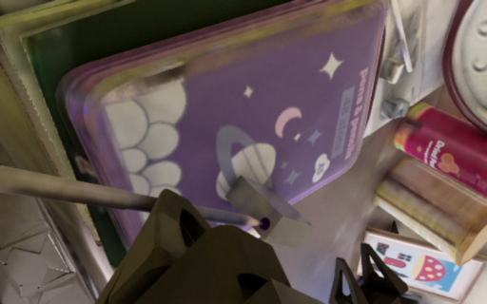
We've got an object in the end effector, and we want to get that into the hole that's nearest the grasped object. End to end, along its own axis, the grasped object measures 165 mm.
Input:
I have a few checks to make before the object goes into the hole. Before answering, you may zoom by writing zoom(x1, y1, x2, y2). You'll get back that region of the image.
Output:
zoom(200, 180, 300, 280)
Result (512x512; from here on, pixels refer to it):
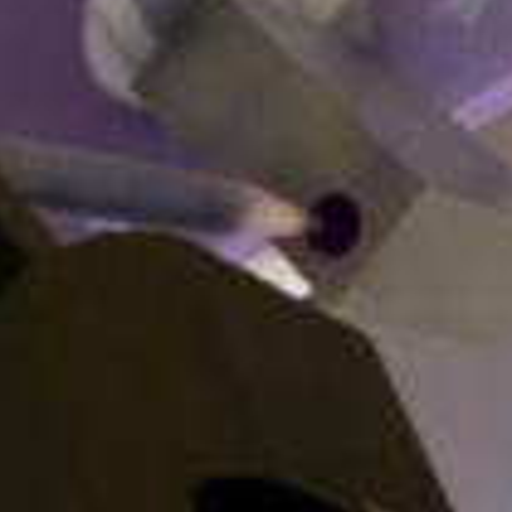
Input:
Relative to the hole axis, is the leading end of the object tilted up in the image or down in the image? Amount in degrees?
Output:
Up, 3 degrees
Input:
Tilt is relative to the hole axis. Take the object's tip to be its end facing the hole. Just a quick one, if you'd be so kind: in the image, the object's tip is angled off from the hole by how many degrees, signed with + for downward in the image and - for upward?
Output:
-3°
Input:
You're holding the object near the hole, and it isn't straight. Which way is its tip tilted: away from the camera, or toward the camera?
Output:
away
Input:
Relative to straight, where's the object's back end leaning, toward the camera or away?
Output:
It's leaning toward the camera.
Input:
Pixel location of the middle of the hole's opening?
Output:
[333, 225]
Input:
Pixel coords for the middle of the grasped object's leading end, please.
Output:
[321, 225]
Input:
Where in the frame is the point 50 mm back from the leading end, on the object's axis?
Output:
[99, 187]
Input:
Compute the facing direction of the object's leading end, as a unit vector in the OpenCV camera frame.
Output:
[0.52, 0.25, 0.82]
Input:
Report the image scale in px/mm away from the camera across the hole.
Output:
6.2
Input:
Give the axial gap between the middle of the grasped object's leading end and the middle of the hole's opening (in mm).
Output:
2.9 mm
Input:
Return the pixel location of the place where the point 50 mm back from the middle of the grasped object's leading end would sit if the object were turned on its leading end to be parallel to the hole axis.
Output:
[63, 152]
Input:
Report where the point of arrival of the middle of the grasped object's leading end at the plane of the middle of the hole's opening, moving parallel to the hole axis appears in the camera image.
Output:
[333, 228]
